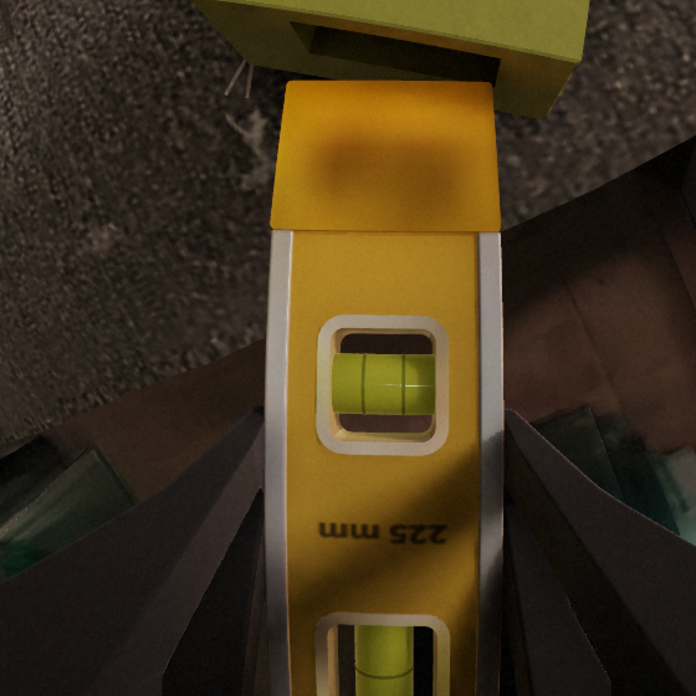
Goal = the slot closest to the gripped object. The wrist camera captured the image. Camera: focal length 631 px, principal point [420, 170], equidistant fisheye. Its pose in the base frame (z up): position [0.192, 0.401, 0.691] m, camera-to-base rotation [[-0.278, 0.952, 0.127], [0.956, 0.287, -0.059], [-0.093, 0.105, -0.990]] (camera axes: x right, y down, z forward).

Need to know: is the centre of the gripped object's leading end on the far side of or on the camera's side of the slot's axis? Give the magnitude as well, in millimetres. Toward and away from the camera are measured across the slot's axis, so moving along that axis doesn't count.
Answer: 0.1 mm to the camera's side
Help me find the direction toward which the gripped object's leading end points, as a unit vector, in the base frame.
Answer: [-0.87, -0.29, -0.41]
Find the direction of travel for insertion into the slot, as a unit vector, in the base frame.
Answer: [-0.96, -0.09, -0.27]
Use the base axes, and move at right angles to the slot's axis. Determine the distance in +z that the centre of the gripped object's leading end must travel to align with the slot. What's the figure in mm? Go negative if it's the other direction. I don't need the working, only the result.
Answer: -0.1
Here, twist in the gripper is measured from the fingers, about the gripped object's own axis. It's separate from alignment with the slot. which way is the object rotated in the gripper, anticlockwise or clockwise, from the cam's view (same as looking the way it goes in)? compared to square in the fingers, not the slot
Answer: anticlockwise
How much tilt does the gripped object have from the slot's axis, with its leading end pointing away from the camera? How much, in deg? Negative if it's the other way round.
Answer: 11
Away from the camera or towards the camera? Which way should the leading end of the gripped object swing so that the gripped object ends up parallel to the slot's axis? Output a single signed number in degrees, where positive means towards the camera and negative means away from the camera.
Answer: 11
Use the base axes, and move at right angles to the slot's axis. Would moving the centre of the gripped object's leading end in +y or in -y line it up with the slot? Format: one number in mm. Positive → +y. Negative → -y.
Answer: -0.2
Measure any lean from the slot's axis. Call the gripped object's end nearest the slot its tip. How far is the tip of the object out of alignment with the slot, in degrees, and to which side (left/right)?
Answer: 11 degrees, left
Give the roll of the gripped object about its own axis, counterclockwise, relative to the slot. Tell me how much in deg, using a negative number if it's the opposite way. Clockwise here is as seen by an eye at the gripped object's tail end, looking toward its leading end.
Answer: -3
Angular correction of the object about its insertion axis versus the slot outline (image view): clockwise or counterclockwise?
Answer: counterclockwise
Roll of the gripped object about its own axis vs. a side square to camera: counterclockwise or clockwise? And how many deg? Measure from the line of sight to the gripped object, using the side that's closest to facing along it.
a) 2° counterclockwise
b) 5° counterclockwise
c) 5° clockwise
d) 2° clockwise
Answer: a
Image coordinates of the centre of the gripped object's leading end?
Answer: [389, 88]
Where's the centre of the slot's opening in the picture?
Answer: [396, 55]
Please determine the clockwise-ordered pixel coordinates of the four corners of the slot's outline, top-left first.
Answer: [289, 21], [501, 58], [494, 87], [308, 53]
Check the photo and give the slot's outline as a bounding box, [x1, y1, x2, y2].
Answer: [289, 21, 501, 87]
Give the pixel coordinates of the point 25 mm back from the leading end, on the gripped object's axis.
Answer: [386, 214]
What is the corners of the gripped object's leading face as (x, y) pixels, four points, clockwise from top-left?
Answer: [286, 79], [491, 81], [486, 99], [293, 97]
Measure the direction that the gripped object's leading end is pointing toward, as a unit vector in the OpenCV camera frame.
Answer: [0.00, -0.95, 0.31]
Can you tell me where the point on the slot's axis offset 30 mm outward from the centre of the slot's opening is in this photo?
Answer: [362, 203]
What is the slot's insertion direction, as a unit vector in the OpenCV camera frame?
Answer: [0.21, -0.97, 0.15]
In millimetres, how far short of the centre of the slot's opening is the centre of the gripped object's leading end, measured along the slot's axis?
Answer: 7.1 mm
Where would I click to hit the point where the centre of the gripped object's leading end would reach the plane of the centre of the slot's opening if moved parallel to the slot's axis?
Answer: [397, 55]
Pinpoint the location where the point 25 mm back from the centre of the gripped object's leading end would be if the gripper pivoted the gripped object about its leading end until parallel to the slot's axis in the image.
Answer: [360, 214]
